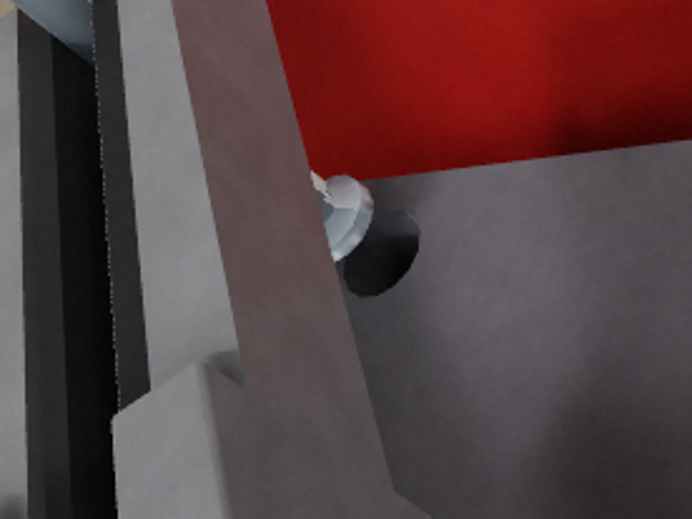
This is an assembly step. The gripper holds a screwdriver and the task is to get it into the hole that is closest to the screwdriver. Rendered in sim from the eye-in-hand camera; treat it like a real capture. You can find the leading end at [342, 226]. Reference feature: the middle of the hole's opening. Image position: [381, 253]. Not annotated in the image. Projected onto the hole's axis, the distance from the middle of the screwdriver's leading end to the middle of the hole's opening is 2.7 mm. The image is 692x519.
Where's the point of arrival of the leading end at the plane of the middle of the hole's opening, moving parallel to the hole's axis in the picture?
[362, 243]
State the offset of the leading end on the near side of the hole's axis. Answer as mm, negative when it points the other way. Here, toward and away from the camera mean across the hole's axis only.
-2.7
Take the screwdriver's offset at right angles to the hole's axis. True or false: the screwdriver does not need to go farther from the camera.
True
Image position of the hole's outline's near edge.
[405, 274]
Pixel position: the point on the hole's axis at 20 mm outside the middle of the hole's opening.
[224, 119]
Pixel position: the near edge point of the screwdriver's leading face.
[363, 244]
